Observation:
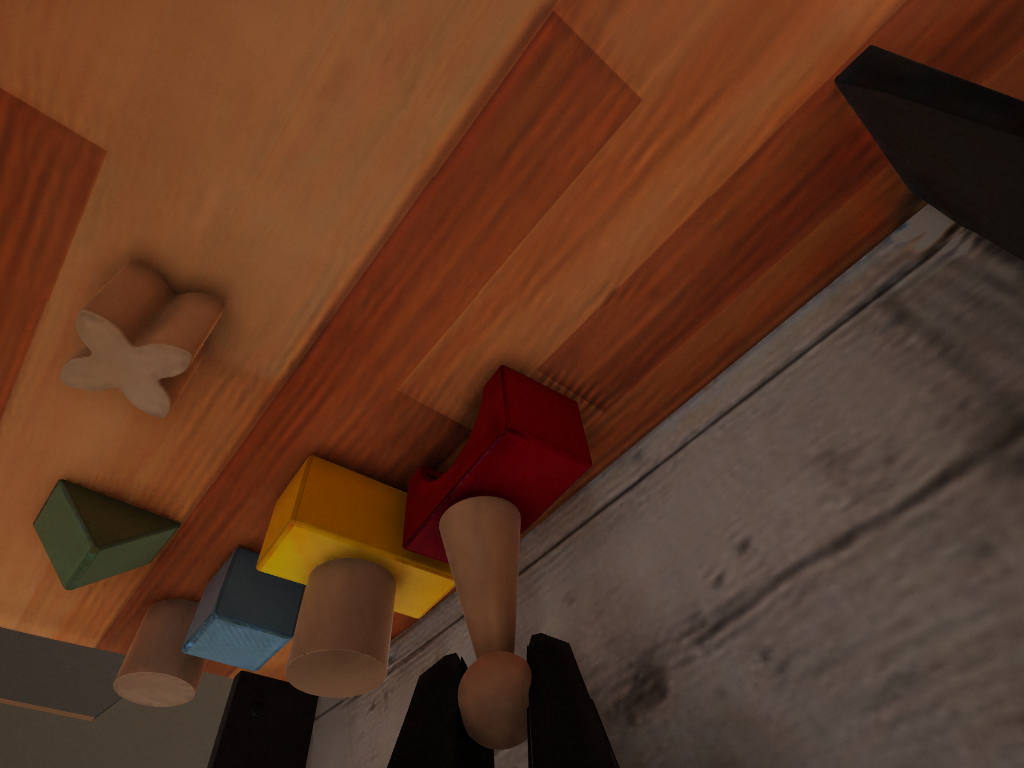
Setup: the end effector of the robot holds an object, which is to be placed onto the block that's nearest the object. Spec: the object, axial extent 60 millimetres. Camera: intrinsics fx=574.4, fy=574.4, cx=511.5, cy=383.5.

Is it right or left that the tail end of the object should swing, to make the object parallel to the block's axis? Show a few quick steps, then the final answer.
Leading end at [480, 521]
50 mm back along its center line: [500, 697]
If it were straight, that would be at [486, 696]
The difference has a component of 13.8 px right
At about 4.35 px/mm, that's 13.8 / 4.35 = 3.2 mm
Its tail end leans asin(3.2 / 50) = 4° that way, so its leading end points left
Answer: Left

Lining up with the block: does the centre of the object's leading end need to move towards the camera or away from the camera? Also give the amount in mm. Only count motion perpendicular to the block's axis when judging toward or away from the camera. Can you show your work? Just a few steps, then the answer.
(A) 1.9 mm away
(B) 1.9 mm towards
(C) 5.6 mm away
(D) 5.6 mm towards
Leading end at [480, 521], block at [492, 510]
Gap along the axis ≈ 2.3 mm
Pushed straight on, it lands at [479, 515]
Its miss has a component of 4.2 px away from the camera
Scale that way ≈ 2.16 px/mm
Offset = 4.2 / 2.16 = 1.9 mm
Answer: B
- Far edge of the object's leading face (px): [481, 545]
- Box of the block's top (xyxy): [400, 427, 594, 576]
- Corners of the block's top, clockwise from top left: [507, 427], [594, 467], [480, 576], [400, 550]
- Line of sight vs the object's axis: 53°
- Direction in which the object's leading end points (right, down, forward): [-0.14, -0.63, 0.76]
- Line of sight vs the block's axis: 50°
